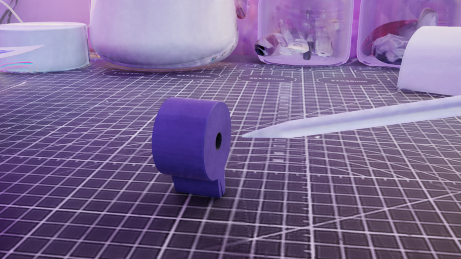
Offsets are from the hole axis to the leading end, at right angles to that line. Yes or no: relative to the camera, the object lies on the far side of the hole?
No
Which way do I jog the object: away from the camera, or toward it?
away
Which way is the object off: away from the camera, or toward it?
toward
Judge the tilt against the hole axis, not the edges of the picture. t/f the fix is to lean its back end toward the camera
false
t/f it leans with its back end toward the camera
true
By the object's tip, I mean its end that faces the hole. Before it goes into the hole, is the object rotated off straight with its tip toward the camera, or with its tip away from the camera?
It's rotated with its tip away from the camera.
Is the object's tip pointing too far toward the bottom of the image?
Yes
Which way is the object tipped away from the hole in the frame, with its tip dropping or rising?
dropping
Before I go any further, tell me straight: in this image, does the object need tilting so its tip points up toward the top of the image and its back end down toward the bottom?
Yes
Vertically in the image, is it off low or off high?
High
